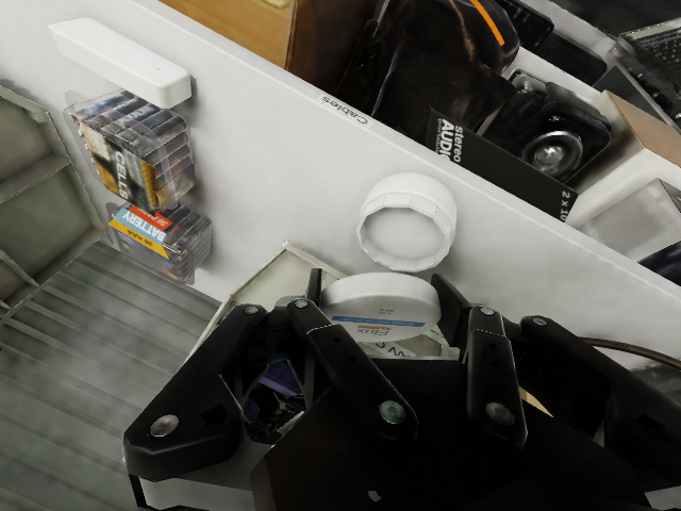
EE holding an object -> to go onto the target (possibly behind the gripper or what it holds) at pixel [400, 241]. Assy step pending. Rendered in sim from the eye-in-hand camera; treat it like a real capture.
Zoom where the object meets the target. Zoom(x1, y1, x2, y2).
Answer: zoom(270, 80, 530, 340)
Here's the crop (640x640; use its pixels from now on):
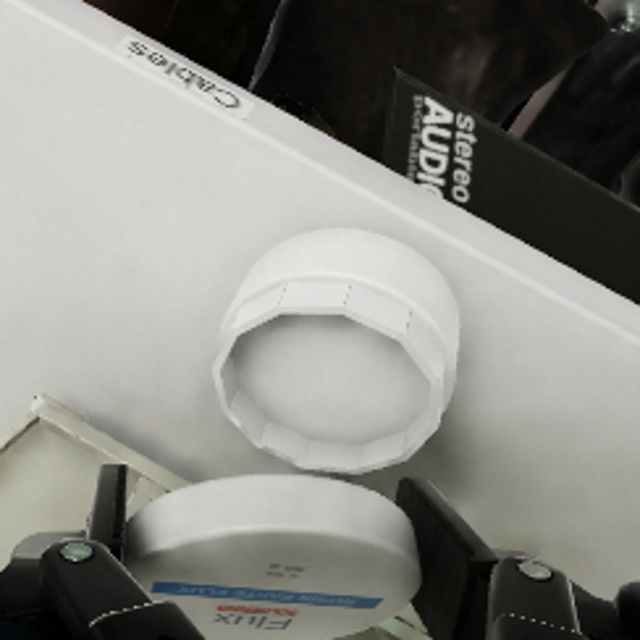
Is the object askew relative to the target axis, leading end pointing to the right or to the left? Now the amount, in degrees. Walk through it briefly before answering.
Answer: Leading end at (262, 545)
10 mm back along its center line: (265, 588)
If it were straight, that would be at (250, 583)
The difference has a component of 15.7 px to the right
At about 4.79 px/mm, that's 15.7 / 4.79 = 3.3 mm
Its back end leans asin(3.3 / 10) = 19° that way, so its leading end points to the left
Answer: left, 19 degrees
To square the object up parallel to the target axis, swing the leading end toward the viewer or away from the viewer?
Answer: away
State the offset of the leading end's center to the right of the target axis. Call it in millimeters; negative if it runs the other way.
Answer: -2.9
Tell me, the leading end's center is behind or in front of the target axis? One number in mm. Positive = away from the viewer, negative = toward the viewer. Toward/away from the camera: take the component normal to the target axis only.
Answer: +6.1
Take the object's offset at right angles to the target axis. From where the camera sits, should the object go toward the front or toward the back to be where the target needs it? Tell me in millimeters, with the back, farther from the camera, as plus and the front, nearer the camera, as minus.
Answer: -6.1 mm
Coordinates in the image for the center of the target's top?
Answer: (321, 398)
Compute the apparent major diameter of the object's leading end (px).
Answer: 295 px
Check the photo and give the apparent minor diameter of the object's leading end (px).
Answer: 127 px
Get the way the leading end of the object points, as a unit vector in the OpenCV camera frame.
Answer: [0.01, -0.82, 0.57]
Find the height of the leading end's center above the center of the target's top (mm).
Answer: 43.1 mm
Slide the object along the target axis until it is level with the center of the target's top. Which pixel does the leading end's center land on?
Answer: (305, 410)
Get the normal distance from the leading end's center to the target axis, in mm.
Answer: 6.8 mm
